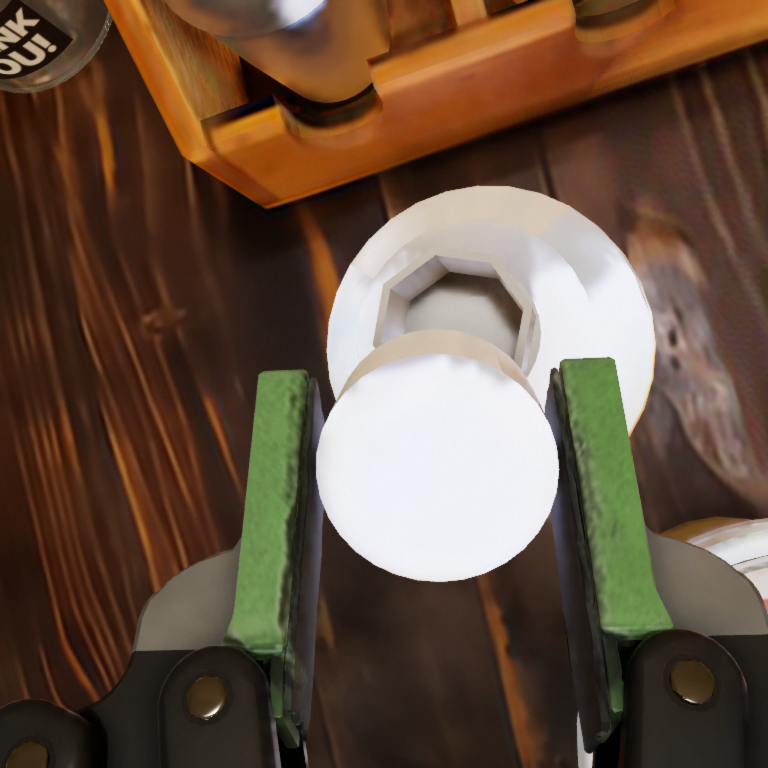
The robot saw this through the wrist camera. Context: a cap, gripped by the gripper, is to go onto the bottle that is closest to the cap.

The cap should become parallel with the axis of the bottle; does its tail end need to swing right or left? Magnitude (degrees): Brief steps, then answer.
Leading end at [436, 430]
20 mm back along its center line: [435, 476]
If it were straight, that would be at [412, 437]
The difference has a component of 21.7 px right
At about 7.36 px/mm, that's 21.7 / 7.36 = 2.9 mm
Its tail end leans asin(2.9 / 20) = 8° that way, so its leading end points left
Answer: 8° left
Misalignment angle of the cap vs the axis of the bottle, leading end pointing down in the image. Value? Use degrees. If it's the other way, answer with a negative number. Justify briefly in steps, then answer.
Leading end at [436, 430]
20 mm back along its center line: [435, 476]
If it were straight, that would be at [412, 437]
The difference has a component of 39.6 px down in the image
At about 7.48 px/mm, that's 39.6 / 7.48 = 5.3 mm
Its tail end leans asin(5.3 / 20) = 15° that way, so its leading end points up in the image
Answer: -15
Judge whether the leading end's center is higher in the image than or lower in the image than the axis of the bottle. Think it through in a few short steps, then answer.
Leading end at [436, 430], bottle at [450, 326]
Gap along the axis ≈ 6.5 mm
Pushed straight on, it lands at [443, 429]
Its miss has a component of 102.6 px down in the image
Scale that way ≈ 5.94 px/mm
Offset = 102.6 / 5.94 = 17.3 mm
Answer: lower
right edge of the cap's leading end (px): [541, 426]
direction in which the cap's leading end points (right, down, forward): [0.08, -0.25, 0.97]
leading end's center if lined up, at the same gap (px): [444, 322]
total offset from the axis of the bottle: 17.3 mm
